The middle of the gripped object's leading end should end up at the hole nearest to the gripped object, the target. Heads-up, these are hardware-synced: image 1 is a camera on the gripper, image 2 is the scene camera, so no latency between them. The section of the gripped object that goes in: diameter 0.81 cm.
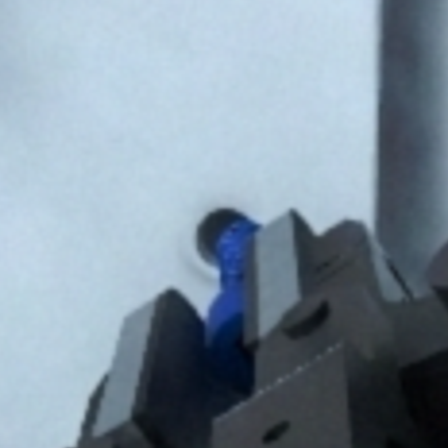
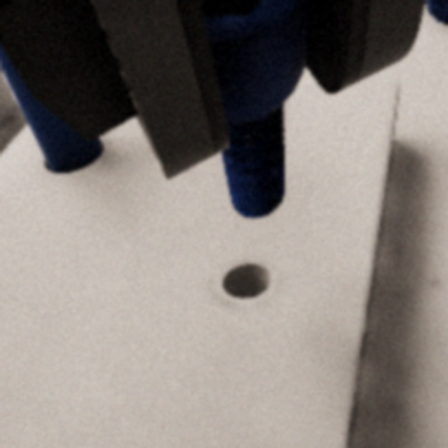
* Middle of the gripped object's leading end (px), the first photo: (247, 247)
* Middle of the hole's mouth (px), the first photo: (226, 239)
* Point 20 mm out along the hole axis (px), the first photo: (221, 250)
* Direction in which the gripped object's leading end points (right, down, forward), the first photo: [-0.02, -0.43, 0.90]
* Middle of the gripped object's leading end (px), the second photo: (257, 195)
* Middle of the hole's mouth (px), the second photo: (247, 280)
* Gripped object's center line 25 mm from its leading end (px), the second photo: (238, 18)
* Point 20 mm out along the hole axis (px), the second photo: (232, 171)
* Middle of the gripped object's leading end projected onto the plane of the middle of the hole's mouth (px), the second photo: (265, 281)
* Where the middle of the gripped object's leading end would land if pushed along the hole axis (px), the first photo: (249, 239)
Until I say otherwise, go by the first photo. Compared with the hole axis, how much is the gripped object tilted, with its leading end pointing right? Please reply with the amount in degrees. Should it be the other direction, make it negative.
-5
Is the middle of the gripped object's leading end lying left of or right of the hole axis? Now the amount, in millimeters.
Right, 3 mm
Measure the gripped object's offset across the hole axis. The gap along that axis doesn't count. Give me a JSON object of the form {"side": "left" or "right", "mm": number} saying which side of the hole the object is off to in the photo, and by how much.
{"side": "right", "mm": 3}
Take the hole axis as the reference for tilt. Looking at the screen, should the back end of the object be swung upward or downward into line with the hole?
upward
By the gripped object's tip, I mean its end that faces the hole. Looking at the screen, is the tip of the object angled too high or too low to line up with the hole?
Too high
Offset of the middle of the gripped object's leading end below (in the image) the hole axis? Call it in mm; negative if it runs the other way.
0
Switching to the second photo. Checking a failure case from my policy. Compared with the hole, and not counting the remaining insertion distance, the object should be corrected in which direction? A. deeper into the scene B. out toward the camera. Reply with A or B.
A
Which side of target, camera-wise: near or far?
Near.
